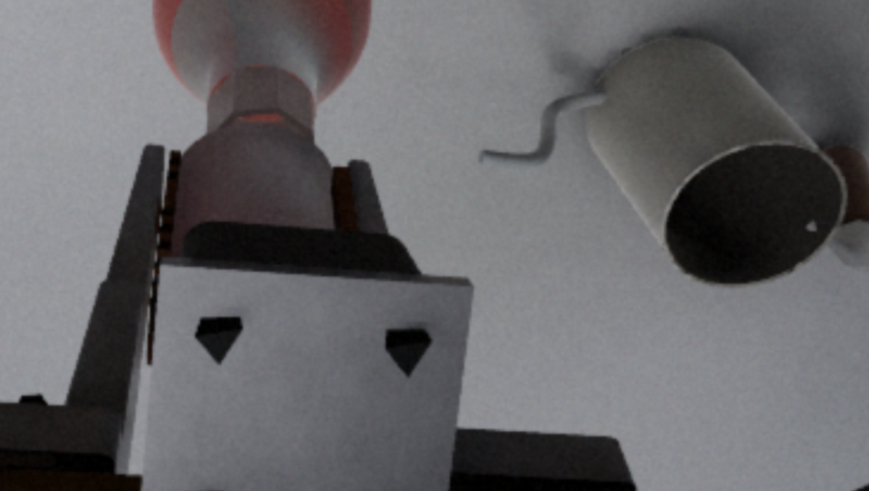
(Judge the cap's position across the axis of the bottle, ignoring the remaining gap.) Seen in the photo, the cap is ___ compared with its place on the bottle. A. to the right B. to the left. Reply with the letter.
B
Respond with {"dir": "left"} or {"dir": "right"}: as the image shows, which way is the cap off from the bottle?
{"dir": "left"}
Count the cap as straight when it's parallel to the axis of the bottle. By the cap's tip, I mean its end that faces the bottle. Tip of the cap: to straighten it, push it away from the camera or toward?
Away
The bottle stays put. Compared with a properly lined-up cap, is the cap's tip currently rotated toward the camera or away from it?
The tip is rotated 8° toward the camera.
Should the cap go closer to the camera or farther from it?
Farther
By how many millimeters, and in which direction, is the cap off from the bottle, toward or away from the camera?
3 mm toward the camera
